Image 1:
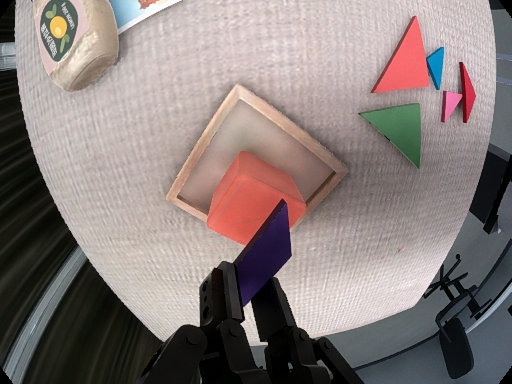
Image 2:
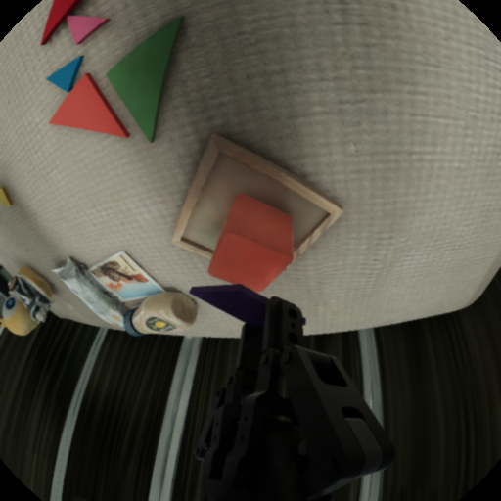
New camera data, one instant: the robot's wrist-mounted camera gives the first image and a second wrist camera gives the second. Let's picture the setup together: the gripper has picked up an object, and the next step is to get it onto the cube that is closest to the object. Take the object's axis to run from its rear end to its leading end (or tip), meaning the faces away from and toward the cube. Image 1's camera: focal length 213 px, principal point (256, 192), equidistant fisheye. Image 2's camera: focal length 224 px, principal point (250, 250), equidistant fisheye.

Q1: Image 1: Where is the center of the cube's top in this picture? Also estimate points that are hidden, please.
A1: (255, 219)
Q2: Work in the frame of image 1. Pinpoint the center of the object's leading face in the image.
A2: (259, 259)
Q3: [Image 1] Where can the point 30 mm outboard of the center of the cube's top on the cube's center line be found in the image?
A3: (257, 250)
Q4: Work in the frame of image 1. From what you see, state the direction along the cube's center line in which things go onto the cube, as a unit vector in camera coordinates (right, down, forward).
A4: [-0.04, -0.48, 0.88]
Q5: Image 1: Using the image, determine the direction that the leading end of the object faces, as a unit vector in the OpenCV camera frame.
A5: [-0.23, -0.41, 0.88]
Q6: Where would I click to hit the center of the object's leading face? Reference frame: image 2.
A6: (248, 303)
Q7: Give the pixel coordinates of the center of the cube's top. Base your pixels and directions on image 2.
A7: (246, 267)
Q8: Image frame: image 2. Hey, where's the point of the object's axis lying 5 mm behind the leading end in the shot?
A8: (247, 309)
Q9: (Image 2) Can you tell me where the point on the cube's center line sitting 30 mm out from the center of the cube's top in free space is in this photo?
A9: (240, 302)
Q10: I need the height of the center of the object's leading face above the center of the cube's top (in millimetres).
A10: 31.6 mm
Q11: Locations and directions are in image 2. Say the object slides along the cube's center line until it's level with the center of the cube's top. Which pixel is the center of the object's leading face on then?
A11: (253, 267)
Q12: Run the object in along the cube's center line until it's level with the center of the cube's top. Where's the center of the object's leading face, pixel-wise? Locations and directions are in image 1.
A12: (256, 225)
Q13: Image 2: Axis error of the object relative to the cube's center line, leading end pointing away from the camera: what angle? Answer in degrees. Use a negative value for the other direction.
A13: 10
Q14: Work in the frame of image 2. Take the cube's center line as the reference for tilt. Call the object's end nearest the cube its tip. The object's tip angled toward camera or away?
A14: away
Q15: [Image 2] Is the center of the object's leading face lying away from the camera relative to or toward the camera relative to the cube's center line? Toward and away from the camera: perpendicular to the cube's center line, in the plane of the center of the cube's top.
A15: Toward
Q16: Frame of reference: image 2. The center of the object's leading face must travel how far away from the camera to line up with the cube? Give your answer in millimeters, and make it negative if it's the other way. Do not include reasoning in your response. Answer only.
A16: 2.0
